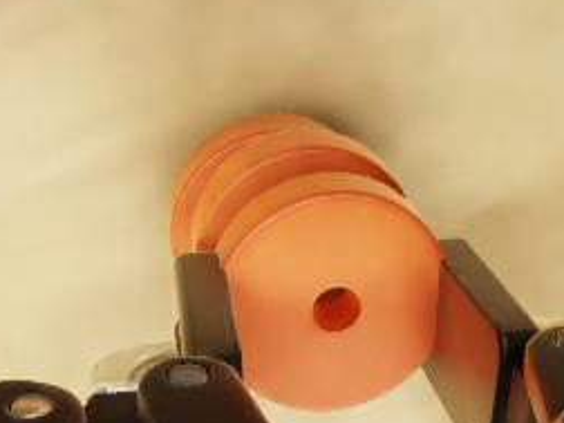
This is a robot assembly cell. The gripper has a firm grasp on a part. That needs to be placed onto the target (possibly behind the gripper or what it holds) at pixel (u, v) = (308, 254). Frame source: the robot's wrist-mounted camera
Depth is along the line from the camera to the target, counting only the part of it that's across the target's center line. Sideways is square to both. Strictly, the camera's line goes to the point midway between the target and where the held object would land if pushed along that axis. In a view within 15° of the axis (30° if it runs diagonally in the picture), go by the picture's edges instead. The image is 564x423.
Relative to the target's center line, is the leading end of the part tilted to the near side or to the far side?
far side
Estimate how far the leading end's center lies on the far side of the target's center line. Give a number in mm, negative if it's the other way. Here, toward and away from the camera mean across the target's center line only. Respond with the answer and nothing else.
2.2
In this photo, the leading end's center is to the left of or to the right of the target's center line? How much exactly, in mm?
right, 0.5 mm
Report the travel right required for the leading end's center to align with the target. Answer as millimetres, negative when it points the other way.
-0.5
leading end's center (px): (322, 280)
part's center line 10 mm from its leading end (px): (334, 307)
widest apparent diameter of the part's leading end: 232 px
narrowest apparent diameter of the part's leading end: 206 px
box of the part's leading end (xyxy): [207, 169, 434, 382]
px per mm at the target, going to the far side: 5.4
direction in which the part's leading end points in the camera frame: [0.03, -0.26, 0.96]
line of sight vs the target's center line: 27°
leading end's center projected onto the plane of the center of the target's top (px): (316, 263)
